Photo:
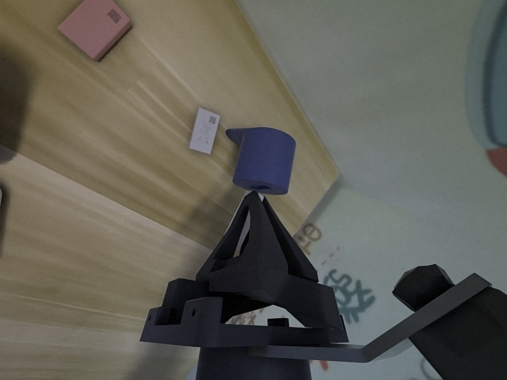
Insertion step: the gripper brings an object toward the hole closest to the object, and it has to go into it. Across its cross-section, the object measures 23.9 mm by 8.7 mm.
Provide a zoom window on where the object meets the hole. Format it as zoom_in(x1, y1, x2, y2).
zoom_in(220, 140, 320, 240)
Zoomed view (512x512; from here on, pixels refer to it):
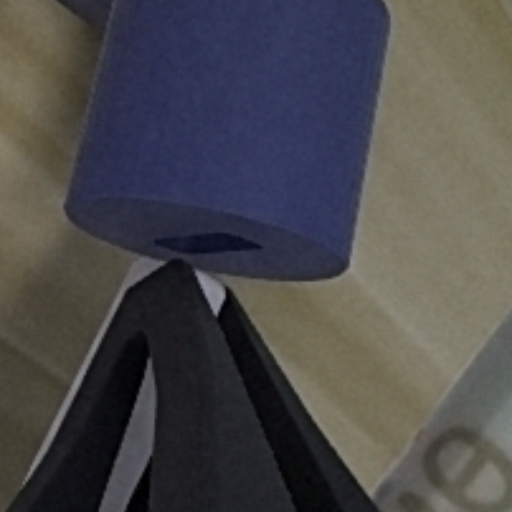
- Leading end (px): [181, 270]
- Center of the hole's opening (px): [204, 244]
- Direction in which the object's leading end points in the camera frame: [0.43, -0.89, 0.15]
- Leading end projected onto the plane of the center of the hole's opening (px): [186, 244]

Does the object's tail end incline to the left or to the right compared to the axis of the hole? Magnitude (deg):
Left, 14°

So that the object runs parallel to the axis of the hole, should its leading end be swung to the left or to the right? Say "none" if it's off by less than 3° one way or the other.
Left

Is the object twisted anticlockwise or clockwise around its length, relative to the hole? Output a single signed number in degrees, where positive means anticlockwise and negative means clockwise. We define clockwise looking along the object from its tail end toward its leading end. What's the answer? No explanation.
-1

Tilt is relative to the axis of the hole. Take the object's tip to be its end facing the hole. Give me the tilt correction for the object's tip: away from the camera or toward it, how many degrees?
Away from the camera, 2°

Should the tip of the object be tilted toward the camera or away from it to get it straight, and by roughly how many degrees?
Away from the camera, 2°

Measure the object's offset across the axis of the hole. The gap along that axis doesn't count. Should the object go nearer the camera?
Yes

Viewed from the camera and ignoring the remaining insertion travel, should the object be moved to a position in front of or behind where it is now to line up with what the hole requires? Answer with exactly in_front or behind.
in_front
